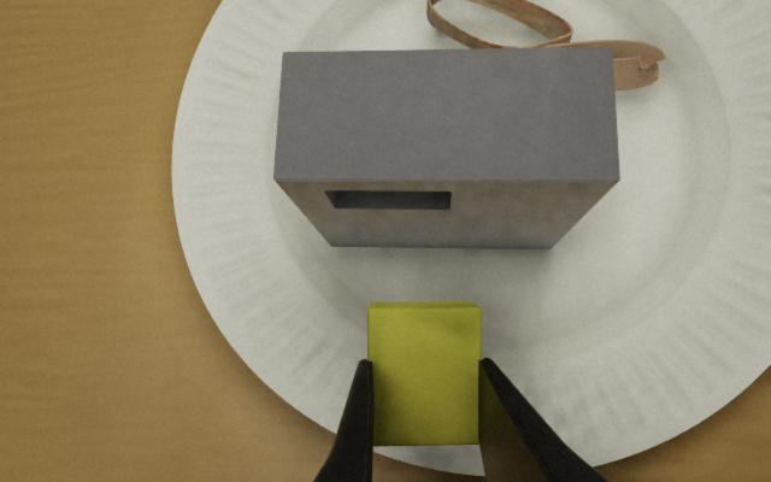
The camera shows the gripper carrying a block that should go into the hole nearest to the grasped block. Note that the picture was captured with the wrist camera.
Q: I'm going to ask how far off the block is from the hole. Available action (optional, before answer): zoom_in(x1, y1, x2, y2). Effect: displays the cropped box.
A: zoom_in(190, 22, 650, 482)
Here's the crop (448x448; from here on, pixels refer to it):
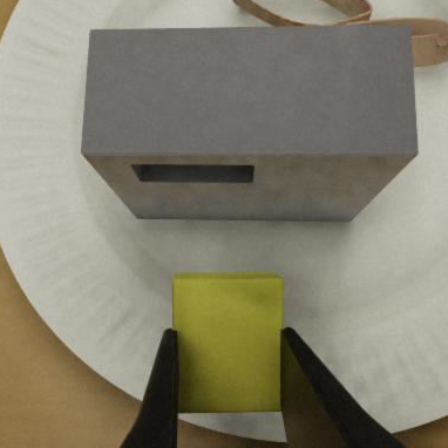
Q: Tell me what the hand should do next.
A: Tilt the block's rear end 14.2 degrees closer to the camera, pivoting on its leading end. Roll it 7.5 degrees counterclockwise, as seen from its rear end. Shift the block 9 mm left and 7 mm farther from the camera. Then guide it straight in.
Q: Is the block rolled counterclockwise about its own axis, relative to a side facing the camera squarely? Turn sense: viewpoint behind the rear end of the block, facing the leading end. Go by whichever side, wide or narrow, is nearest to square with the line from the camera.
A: No
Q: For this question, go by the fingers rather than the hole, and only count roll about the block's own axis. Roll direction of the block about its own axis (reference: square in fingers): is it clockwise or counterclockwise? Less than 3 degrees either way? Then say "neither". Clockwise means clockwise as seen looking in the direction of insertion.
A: neither
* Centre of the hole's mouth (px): (194, 174)
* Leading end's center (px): (226, 275)
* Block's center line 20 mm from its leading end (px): (226, 356)
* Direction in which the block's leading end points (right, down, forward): [0.00, -1.00, -0.03]
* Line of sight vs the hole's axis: 73.7 degrees
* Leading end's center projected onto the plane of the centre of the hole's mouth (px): (228, 167)
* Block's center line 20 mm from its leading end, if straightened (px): (224, 359)
